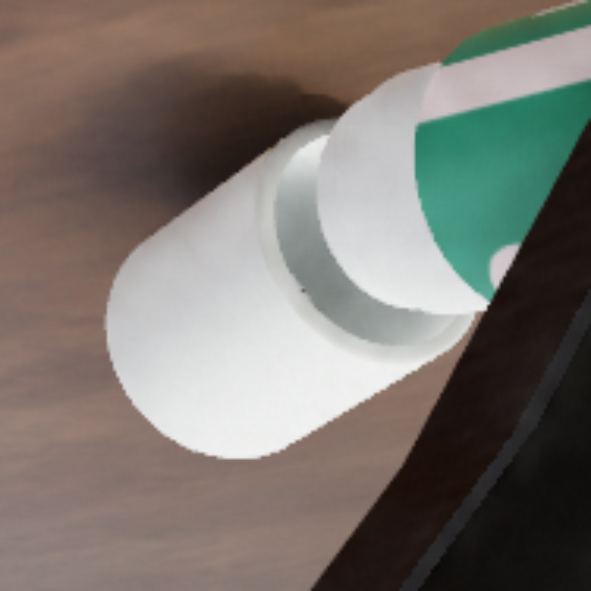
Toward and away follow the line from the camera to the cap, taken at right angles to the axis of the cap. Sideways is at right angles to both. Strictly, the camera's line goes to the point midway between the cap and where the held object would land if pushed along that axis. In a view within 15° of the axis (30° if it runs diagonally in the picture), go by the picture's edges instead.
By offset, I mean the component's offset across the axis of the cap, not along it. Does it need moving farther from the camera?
Yes.

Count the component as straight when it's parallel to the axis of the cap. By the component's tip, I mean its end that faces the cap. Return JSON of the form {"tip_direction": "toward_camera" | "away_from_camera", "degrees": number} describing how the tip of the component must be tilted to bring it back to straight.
{"tip_direction": "toward_camera", "degrees": 9.0}

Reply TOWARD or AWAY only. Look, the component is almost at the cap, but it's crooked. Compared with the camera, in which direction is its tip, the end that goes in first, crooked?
AWAY

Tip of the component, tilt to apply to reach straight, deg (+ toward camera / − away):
9.0°

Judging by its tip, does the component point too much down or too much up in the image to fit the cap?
up

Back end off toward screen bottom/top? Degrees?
Toward screen bottom, 12.7°
